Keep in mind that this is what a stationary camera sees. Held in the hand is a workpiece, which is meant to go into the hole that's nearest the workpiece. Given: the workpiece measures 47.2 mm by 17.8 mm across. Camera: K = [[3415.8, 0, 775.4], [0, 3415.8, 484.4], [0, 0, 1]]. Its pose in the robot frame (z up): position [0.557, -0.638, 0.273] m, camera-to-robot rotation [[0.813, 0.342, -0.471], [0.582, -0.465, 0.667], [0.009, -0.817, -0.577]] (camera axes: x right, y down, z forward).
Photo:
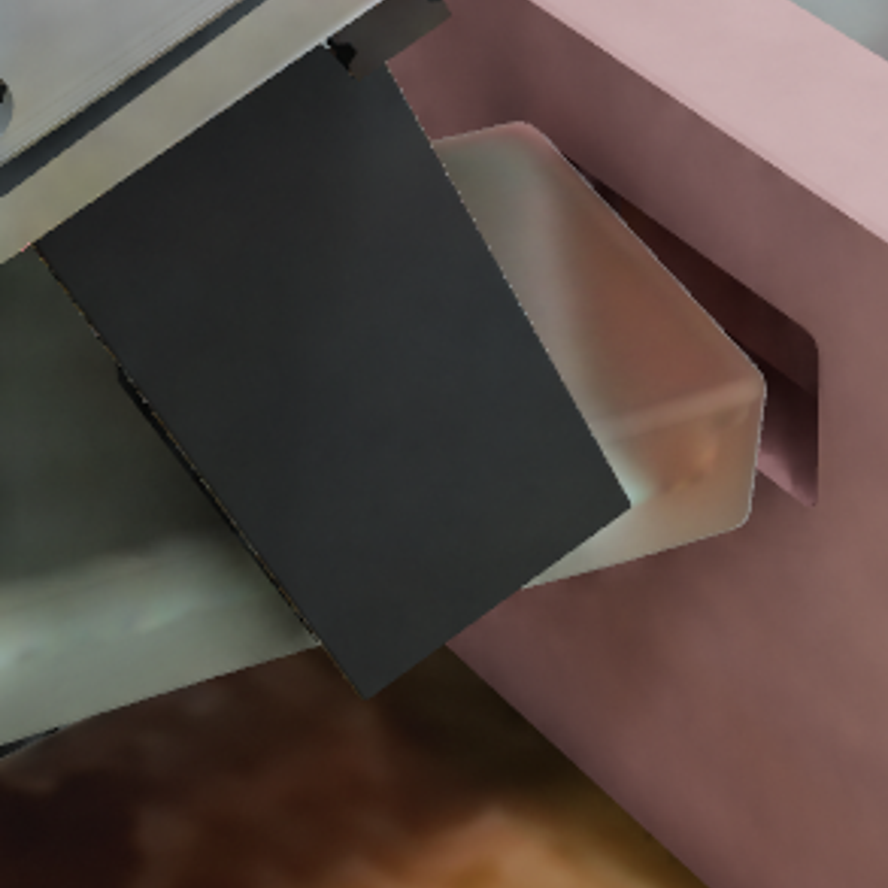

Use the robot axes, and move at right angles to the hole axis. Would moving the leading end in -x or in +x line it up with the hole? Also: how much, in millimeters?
0.2 mm +x
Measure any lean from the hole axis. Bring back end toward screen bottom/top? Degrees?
Toward screen bottom, 6°
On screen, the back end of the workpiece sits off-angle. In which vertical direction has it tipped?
Up
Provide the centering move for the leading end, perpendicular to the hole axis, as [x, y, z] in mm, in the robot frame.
[0.2, -0.1, -0.5]
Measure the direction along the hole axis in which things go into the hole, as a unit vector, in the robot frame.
[0.30, 0.96, 0.00]
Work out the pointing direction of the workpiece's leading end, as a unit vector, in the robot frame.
[0.38, 0.92, -0.05]
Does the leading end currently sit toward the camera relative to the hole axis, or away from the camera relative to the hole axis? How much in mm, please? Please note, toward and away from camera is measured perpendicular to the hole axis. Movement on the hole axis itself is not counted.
0.1 mm toward
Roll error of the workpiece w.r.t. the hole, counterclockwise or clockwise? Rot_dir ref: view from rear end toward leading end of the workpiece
clockwise
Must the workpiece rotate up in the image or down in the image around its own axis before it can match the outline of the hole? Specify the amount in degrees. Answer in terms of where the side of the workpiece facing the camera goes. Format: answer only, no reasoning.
7° up
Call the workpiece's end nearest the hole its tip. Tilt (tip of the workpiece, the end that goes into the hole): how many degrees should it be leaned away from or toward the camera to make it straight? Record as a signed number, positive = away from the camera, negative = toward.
2°
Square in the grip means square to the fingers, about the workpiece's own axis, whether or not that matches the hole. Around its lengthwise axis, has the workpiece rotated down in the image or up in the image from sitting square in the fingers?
down
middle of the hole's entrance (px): [664, 313]
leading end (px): [645, 315]
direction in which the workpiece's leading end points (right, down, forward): [0.85, -0.25, 0.47]
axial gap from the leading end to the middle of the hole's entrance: 2.2 mm
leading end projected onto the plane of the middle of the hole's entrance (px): [663, 308]
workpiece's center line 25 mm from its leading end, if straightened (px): [426, 400]
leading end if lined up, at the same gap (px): [646, 320]
